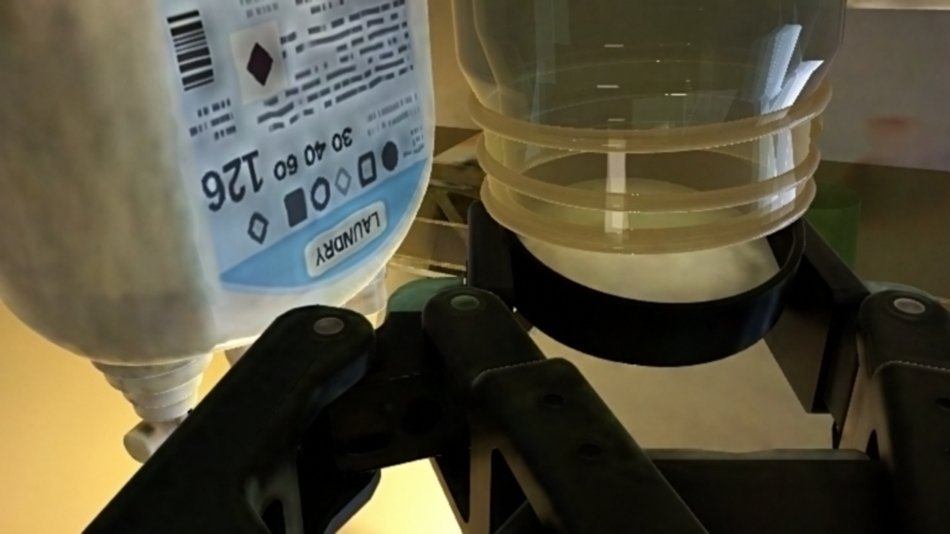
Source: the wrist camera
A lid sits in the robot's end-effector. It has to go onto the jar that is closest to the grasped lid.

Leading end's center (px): (650, 209)
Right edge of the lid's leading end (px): (805, 225)
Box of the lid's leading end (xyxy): [500, 132, 805, 308]
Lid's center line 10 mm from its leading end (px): (641, 255)
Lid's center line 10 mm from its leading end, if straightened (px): (650, 262)
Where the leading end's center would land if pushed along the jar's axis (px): (650, 132)
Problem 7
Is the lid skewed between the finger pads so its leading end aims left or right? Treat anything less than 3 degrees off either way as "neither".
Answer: neither
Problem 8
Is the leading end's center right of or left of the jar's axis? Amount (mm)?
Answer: 1 mm right
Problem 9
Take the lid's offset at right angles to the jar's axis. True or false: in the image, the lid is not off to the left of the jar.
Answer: True
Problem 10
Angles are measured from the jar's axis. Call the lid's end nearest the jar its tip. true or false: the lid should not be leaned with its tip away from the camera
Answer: false
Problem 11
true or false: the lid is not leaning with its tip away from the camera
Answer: true
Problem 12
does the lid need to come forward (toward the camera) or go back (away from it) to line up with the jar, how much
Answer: forward, 27 mm
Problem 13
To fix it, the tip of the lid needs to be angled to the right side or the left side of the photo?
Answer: It needs to be angled to the left side.
